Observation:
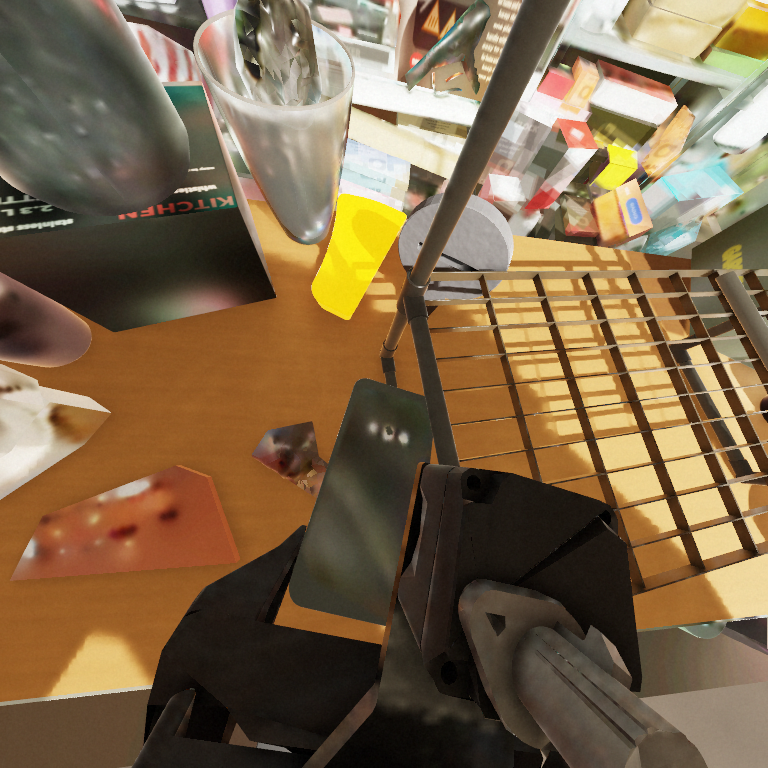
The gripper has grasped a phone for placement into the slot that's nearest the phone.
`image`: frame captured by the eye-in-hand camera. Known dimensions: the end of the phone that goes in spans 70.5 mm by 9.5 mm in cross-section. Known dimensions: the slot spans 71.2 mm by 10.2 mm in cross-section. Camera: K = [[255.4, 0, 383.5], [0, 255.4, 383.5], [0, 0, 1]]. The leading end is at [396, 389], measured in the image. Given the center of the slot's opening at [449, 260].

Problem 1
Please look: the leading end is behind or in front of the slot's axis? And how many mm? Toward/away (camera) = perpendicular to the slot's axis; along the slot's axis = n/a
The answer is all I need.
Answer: in front, 0.3 mm
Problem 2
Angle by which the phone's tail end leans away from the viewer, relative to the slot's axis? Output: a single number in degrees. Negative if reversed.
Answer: -16
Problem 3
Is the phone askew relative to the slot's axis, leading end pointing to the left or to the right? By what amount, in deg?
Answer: left, 9°
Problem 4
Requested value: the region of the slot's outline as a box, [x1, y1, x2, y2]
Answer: [416, 241, 482, 278]
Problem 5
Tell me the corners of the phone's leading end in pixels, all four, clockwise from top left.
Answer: [363, 376], [432, 397], [428, 402], [361, 381]
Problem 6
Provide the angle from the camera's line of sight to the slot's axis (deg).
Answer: 44°
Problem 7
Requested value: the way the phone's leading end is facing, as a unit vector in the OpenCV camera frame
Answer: [0.21, -0.81, 0.55]
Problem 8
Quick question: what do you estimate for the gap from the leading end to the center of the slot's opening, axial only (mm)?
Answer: 150.8 mm
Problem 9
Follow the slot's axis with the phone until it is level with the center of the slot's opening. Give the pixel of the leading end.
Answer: [452, 261]
